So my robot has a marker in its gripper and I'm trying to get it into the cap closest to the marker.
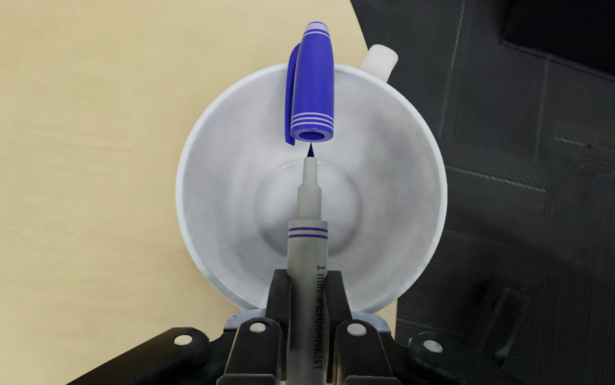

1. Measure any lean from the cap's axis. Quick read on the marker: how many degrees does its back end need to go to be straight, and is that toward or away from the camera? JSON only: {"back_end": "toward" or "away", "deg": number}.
{"back_end": "away", "deg": 5}
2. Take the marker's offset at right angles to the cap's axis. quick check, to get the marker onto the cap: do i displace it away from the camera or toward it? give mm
toward the camera, 3 mm
